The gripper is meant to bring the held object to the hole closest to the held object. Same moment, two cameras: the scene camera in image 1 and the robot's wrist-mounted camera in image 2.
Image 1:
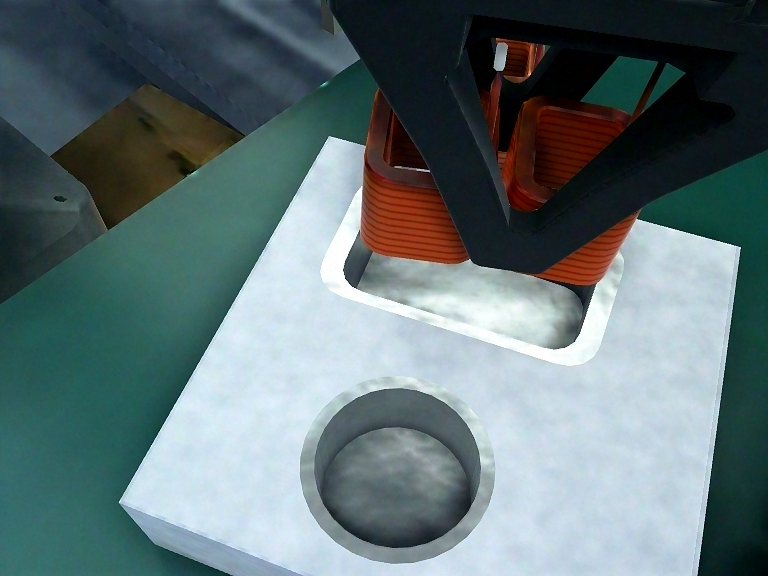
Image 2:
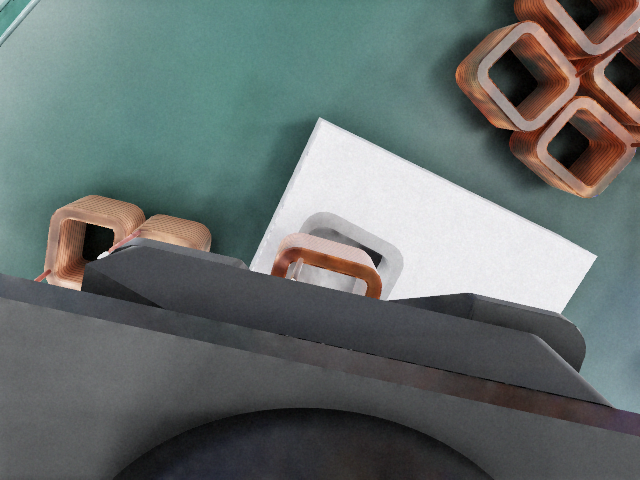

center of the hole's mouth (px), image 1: (472, 263)
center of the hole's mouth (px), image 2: (319, 311)
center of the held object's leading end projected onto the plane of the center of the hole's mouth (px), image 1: (480, 250)
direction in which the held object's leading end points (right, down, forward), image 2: [-0.02, -0.20, 0.98]
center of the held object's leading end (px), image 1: (486, 216)

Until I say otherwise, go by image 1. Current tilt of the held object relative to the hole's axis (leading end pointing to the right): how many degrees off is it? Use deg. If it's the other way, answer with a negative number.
-4

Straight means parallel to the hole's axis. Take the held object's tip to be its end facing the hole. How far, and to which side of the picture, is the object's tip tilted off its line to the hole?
4° to the left
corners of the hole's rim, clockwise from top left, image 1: (382, 182), (606, 244), (577, 358), (333, 282)

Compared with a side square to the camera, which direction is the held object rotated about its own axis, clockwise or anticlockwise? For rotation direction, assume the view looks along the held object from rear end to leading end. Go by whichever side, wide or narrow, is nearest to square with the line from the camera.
anticlockwise
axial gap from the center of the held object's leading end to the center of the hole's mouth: 12.2 mm
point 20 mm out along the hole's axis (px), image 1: (482, 206)
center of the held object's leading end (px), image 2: (309, 319)
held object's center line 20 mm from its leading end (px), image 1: (505, 150)
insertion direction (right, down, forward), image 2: [-0.03, -0.27, 0.96]

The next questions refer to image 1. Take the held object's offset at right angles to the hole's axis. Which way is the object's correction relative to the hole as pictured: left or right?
Left

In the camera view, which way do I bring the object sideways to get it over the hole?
To the left

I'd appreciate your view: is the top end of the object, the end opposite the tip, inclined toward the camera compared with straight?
No

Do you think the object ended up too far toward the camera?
No

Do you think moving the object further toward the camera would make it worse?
No
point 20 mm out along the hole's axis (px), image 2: (321, 337)

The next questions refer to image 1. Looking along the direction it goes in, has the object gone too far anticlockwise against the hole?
Yes

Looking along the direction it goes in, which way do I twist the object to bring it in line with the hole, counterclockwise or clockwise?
Twist it 13° clockwise.
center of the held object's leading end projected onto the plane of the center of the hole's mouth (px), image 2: (309, 304)
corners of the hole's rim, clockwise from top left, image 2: (311, 220), (399, 260), (326, 394), (243, 360)
